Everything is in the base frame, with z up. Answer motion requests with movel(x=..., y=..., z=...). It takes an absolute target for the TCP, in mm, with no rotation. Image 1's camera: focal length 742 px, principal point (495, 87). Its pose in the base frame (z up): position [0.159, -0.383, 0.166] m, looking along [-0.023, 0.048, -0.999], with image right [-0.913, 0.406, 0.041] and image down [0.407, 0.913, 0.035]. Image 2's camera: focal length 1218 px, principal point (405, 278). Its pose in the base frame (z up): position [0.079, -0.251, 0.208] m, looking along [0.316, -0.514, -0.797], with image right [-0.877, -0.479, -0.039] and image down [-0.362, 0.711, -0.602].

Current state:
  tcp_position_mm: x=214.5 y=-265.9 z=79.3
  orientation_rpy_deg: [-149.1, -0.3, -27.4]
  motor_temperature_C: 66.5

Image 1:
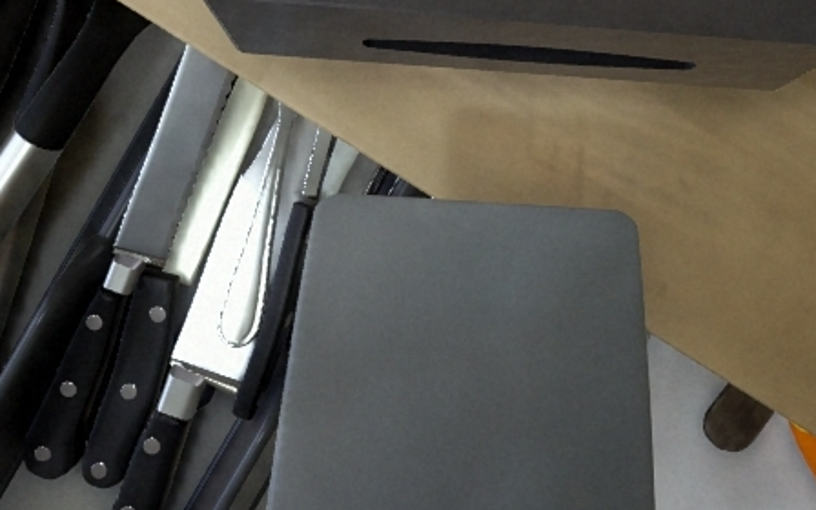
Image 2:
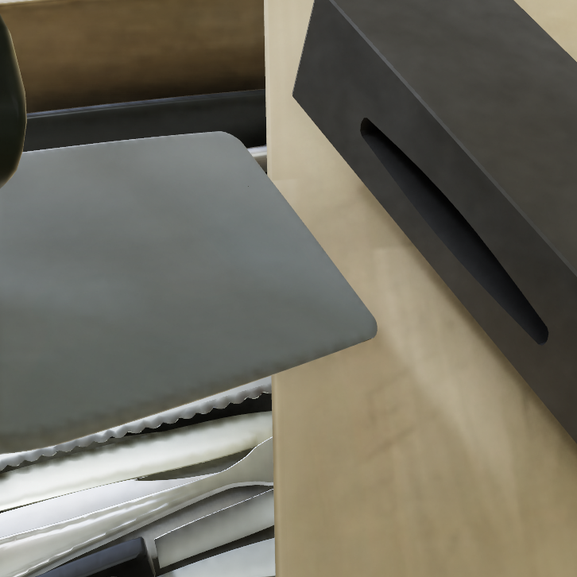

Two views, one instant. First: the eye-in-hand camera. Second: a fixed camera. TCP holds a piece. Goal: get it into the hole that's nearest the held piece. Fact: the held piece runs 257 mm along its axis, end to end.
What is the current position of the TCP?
x=214.5 y=-265.9 z=79.3
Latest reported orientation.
[-149.1, -0.3, -27.4]
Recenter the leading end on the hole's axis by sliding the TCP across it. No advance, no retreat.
movel(x=207.2, y=-261.7, z=77.9)
